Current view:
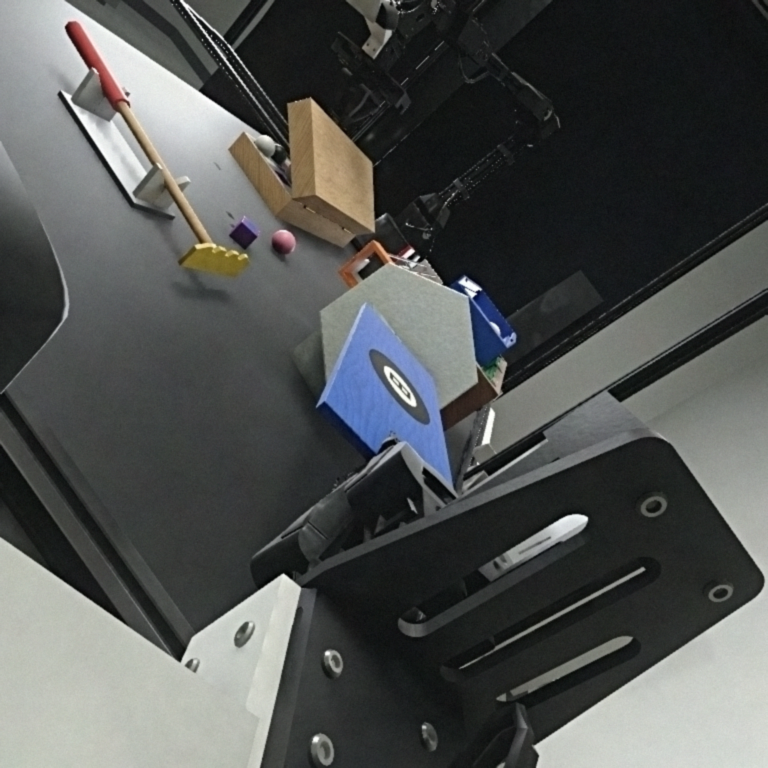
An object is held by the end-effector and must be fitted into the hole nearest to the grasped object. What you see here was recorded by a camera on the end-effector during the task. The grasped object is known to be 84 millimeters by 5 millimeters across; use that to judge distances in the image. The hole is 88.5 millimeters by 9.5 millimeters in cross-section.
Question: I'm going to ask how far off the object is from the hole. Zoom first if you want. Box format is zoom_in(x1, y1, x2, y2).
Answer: zoom_in(220, 120, 560, 460)
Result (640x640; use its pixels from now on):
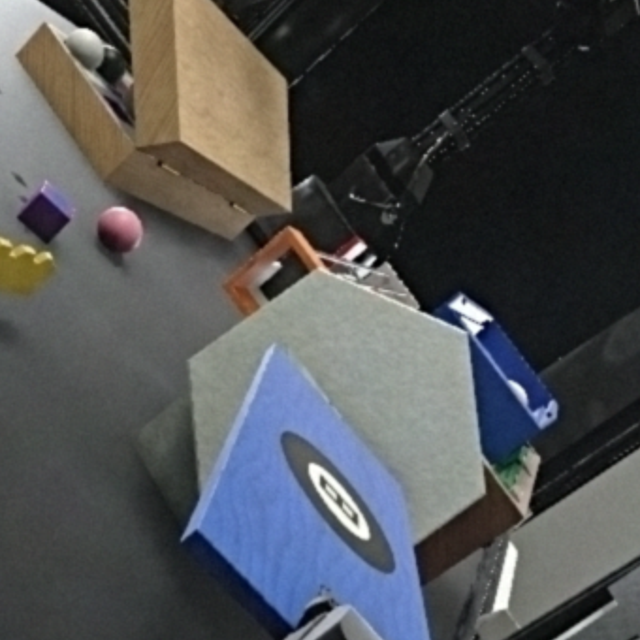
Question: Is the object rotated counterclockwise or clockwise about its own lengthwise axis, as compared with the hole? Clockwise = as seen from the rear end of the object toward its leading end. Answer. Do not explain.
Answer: counterclockwise
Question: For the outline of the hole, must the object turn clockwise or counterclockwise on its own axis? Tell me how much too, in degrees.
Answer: 4° clockwise
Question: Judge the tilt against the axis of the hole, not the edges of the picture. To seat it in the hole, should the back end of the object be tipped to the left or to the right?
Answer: right
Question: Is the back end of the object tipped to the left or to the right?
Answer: left
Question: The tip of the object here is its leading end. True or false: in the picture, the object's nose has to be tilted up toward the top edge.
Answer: False
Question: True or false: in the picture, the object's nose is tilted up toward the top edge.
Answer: True
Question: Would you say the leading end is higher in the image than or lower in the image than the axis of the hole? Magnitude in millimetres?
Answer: 0.1 mm lower
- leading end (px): (336,421)
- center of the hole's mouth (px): (335,426)
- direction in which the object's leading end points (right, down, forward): [0.04, -0.36, 0.93]
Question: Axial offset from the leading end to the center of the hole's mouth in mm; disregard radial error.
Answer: Unclear from nearly end-on: about 0 to 32 mm. A side view would settle it.
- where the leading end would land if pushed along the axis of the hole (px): (335,427)
